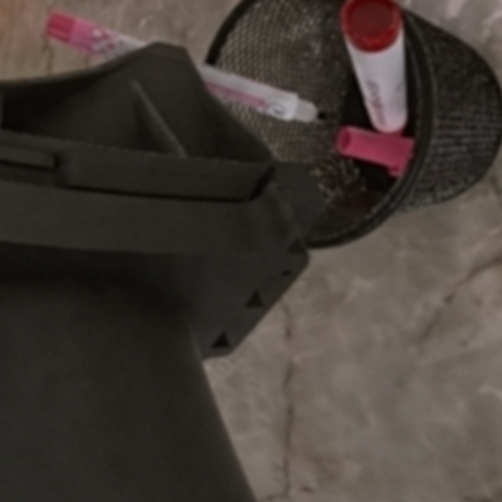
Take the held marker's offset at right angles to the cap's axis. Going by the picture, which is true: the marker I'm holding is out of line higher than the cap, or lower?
higher
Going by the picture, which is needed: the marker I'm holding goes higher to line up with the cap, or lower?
lower
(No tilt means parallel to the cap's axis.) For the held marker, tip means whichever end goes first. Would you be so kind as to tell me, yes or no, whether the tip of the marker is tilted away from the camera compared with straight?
No
